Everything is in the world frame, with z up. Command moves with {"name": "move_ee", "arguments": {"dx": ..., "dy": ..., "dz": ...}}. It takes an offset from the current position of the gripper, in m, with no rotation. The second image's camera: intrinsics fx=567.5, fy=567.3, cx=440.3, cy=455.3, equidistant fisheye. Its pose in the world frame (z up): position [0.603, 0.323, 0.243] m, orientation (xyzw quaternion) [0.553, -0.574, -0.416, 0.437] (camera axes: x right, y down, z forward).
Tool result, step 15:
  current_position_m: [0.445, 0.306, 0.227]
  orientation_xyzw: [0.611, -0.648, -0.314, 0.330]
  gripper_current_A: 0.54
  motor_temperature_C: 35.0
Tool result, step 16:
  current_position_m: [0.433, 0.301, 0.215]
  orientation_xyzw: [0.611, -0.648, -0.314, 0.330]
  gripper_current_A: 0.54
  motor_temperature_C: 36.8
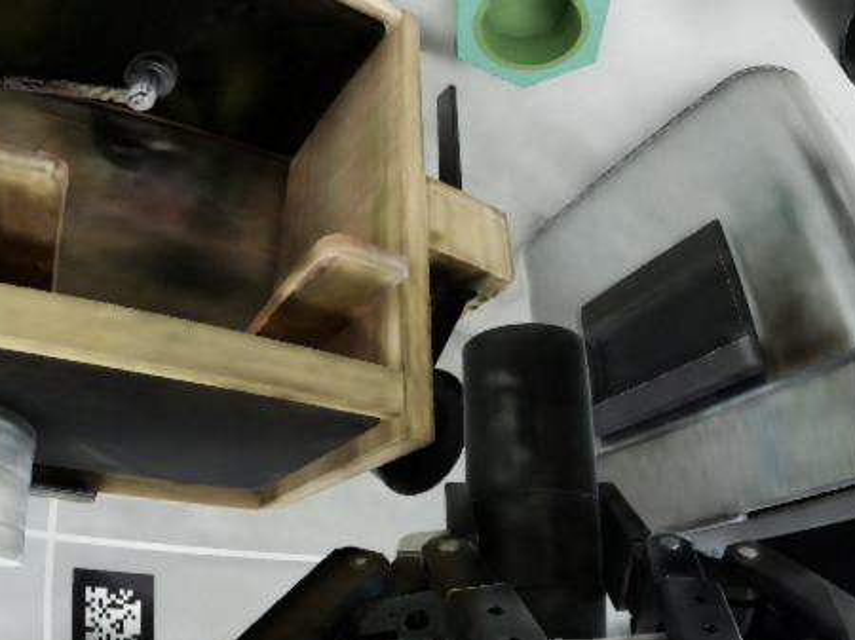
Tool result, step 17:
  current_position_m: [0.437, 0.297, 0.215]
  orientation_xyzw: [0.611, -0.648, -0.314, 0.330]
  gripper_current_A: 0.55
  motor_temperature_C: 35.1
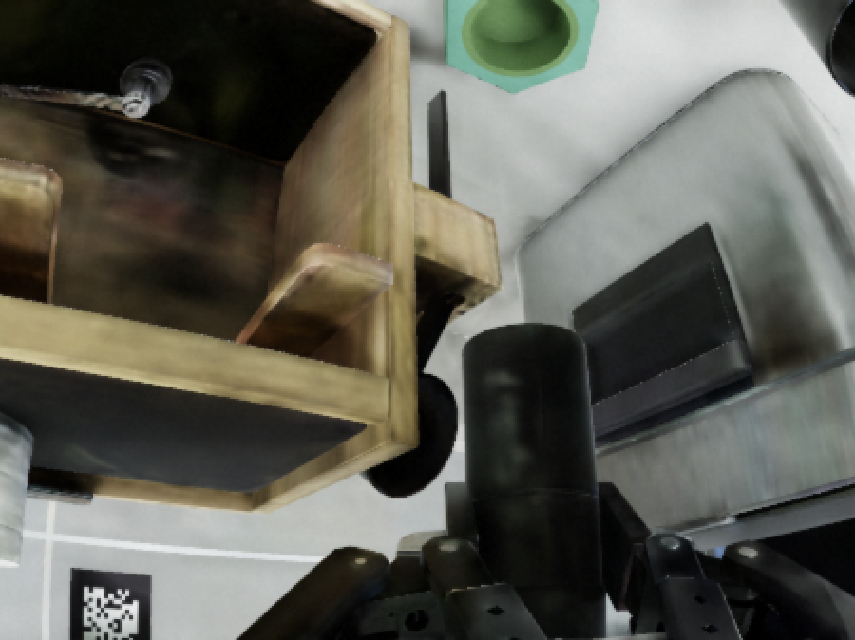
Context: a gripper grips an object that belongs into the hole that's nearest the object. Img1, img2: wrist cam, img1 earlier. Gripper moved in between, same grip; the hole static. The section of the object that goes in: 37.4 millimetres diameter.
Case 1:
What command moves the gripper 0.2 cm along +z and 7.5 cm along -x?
{"name": "move_ee", "arguments": {"dx": -0.075, "dy": 0.000, "dz": 0.002}}

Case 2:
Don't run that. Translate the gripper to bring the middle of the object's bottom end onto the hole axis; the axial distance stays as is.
{"name": "move_ee", "arguments": {"dx": 0.024, "dy": -0.013, "dz": 0.000}}
